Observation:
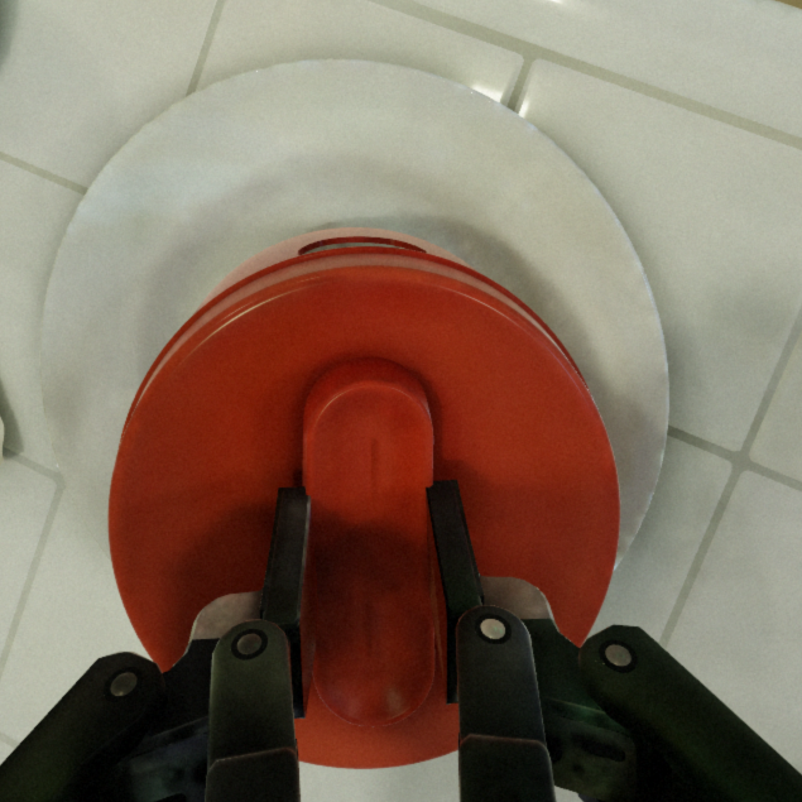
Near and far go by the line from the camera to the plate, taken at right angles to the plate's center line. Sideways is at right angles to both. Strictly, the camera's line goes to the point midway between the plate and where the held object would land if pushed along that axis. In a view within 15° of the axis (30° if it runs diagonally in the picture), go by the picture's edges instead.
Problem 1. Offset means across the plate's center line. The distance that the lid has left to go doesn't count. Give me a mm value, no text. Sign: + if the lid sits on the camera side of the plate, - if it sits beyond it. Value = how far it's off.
-1
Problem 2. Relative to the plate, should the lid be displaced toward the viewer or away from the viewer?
Toward the viewer
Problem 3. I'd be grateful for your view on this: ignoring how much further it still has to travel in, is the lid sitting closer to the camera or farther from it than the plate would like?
farther
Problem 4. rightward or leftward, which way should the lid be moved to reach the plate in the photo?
leftward
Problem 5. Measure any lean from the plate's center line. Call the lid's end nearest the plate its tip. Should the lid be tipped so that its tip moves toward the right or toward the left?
Its tip should move toward the right.
